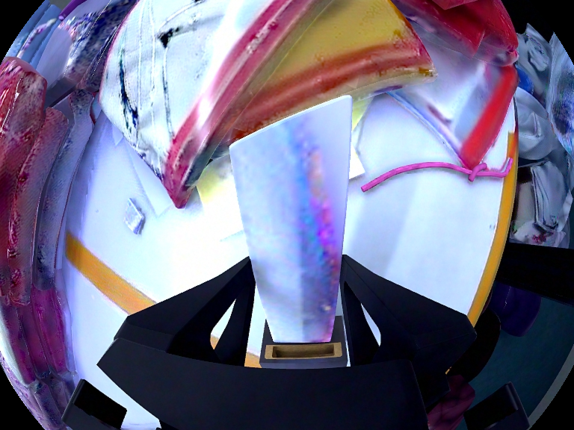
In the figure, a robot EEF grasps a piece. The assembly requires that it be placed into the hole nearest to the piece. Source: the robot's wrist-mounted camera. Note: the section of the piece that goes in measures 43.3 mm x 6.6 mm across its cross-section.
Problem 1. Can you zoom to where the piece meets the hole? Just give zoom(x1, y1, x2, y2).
zoom(140, 130, 420, 410)
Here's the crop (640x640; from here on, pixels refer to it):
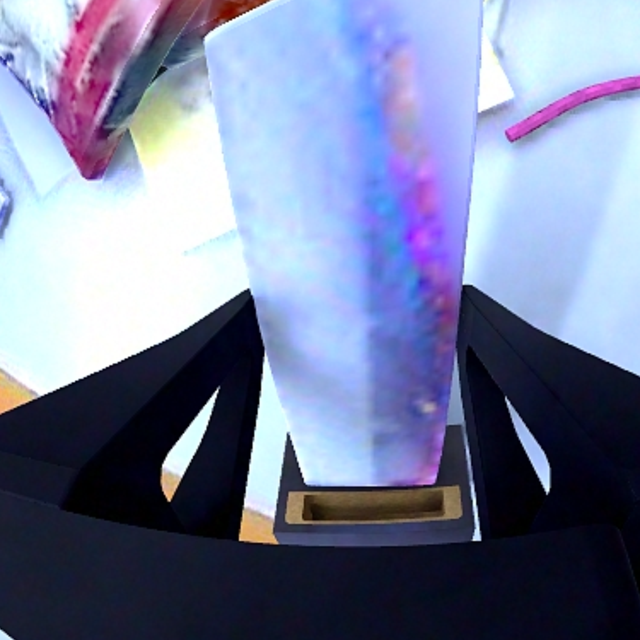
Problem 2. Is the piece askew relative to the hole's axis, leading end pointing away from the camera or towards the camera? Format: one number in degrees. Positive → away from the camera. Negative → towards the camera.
0
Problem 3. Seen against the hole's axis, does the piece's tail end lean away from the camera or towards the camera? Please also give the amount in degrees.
0°
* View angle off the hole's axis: 26°
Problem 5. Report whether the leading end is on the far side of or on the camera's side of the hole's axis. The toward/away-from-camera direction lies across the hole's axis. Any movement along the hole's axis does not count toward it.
Far side
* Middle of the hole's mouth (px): [373, 507]
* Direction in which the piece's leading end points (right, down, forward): [0.05, 0.88, 0.48]
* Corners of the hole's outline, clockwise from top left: [304, 495], [443, 490], [445, 516], [301, 520]
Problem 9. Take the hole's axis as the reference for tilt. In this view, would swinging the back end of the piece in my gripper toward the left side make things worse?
No
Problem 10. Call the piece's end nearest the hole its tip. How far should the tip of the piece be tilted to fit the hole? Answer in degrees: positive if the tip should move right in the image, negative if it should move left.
+4°
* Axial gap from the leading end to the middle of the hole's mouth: 8.3 mm
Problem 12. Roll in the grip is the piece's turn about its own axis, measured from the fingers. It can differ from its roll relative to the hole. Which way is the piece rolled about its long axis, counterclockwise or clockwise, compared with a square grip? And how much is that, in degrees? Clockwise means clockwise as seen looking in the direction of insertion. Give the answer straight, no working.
0°
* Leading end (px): [370, 478]
